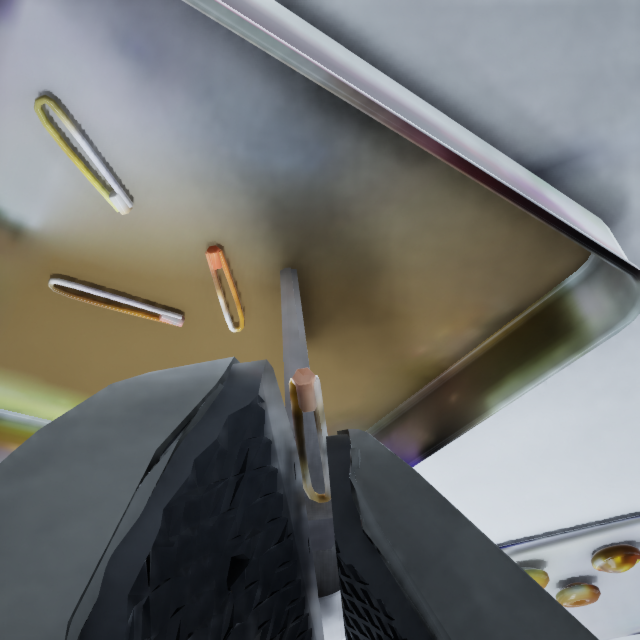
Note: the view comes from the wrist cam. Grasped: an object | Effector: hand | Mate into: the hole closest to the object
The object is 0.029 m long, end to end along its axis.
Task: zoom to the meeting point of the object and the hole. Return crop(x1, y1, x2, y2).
crop(160, 390, 370, 600)
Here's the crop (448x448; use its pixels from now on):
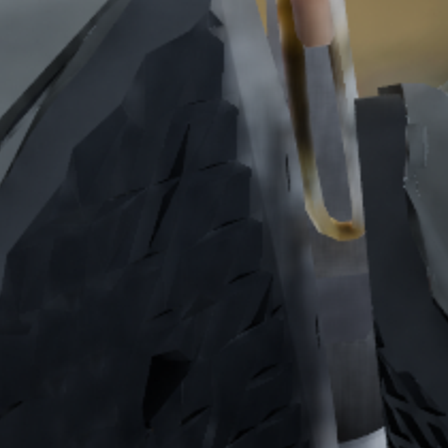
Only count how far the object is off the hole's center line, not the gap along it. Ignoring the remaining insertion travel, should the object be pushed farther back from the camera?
No.
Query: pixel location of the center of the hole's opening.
(321, 310)
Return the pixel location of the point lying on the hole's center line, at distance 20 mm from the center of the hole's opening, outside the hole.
(296, 158)
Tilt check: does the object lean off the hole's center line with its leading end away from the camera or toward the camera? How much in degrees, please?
0 degrees
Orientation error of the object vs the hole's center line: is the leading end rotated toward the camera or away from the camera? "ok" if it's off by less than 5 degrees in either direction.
ok
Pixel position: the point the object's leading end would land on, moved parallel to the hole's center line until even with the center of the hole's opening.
(345, 243)
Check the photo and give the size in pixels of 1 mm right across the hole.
16.2
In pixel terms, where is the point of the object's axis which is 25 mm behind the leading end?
(315, 17)
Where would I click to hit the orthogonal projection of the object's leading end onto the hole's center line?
(320, 303)
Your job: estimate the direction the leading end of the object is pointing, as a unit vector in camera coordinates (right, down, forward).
[0.06, 0.65, 0.76]
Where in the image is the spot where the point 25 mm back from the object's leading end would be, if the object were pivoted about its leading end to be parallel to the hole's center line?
(319, 18)
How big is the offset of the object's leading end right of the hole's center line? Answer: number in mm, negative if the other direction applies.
2
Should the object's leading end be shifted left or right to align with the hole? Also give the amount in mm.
left, 2 mm
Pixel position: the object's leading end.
(345, 236)
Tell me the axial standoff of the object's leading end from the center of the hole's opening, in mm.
1 mm
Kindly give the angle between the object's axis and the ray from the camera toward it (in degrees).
24 degrees
